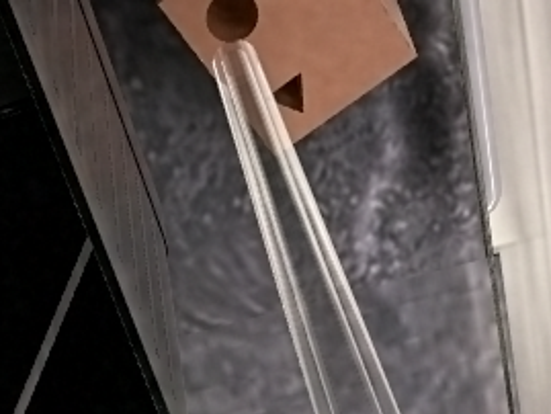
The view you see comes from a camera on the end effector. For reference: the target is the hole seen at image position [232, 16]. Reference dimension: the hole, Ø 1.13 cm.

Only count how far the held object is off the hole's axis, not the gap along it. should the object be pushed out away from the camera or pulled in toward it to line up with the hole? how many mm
pulled in toward the camera, 10.0 mm

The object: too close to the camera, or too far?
Too far

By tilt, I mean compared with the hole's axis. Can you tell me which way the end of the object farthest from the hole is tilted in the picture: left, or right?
Right

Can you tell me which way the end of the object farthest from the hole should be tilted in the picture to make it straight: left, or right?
Left

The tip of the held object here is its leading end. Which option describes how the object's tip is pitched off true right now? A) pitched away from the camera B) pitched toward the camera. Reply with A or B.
A

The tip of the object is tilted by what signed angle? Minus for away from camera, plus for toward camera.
-7°

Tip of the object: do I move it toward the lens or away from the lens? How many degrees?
Toward the lens, 7°
